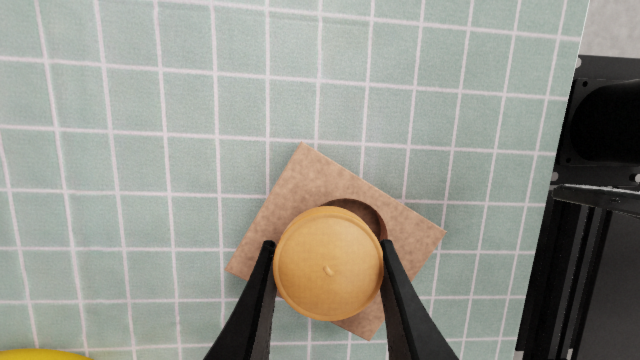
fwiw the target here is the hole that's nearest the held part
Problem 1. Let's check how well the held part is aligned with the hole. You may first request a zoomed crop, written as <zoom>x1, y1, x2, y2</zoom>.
<zoom>210, 130, 420, 340</zoom>
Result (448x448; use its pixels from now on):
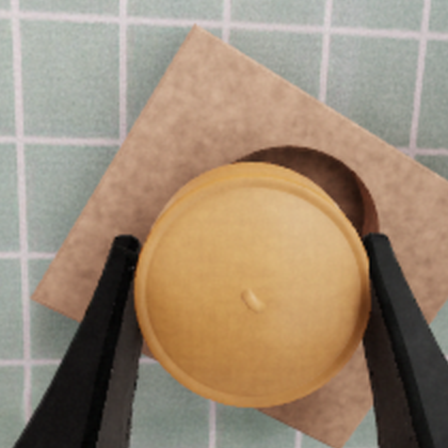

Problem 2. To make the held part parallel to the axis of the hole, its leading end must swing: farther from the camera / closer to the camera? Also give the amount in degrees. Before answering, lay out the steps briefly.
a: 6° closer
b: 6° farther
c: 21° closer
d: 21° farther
If it were straight, the held part would be seen about 29° from end-on
It's seen about 23° from end-on
Its rear end leans 29 - 23 = 6° closer to the camera, so its leading end points farther from the camera
So: a

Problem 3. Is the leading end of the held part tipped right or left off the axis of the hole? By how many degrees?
2° right

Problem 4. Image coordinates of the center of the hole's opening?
[285, 239]

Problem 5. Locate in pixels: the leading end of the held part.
[250, 265]

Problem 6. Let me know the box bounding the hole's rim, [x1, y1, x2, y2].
[188, 145, 379, 327]

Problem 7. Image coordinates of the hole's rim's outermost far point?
[310, 322]

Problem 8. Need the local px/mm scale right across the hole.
3.1

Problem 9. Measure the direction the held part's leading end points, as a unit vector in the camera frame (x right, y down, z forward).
[0.00, -0.06, 1.00]

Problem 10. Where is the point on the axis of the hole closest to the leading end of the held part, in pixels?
[294, 261]

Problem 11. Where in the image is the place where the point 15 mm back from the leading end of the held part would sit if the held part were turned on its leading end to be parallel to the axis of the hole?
[256, 294]
